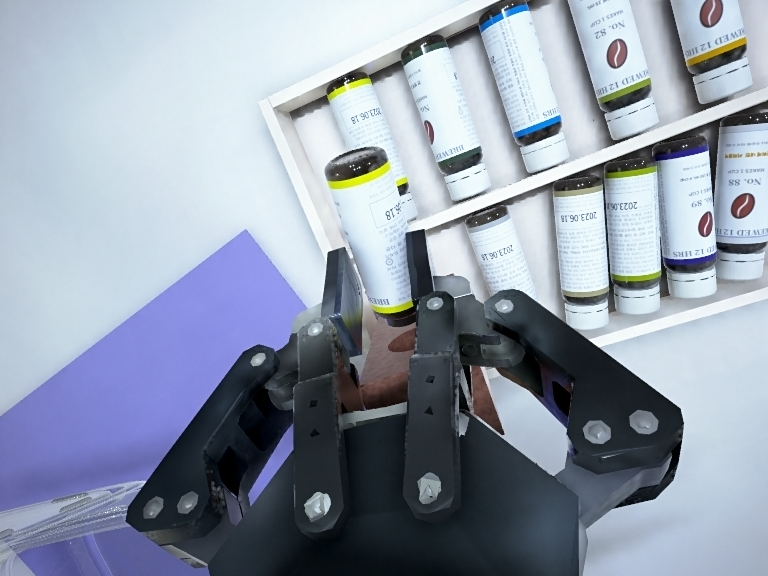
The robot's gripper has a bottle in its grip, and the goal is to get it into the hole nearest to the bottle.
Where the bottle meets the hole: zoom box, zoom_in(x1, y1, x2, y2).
zoom_in(260, 110, 580, 430)
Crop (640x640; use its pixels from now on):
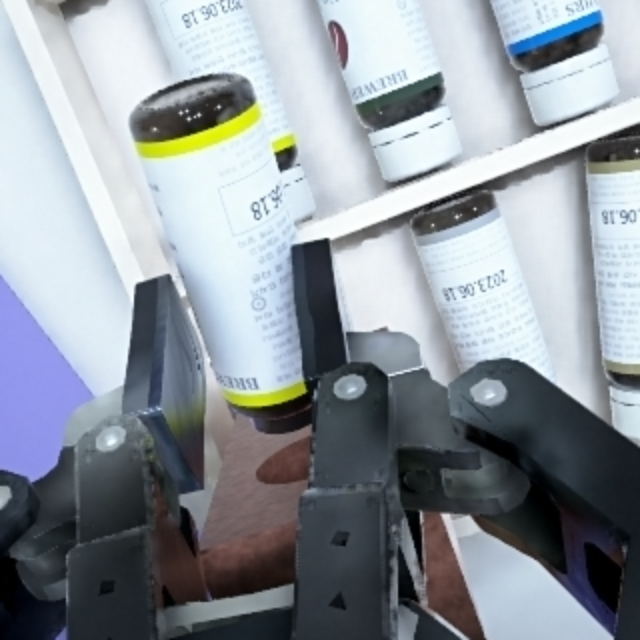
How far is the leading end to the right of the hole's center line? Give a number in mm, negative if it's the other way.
-2.2
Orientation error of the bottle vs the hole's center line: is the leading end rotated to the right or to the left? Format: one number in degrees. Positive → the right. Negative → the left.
-3
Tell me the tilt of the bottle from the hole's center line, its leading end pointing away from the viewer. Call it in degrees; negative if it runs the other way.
+16
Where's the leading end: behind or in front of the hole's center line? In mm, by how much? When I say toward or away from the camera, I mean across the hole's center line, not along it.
5.9 mm behind
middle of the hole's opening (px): (316, 453)
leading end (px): (288, 411)
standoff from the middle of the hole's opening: 8.7 mm
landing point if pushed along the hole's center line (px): (303, 449)
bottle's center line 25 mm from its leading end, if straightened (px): (246, 300)
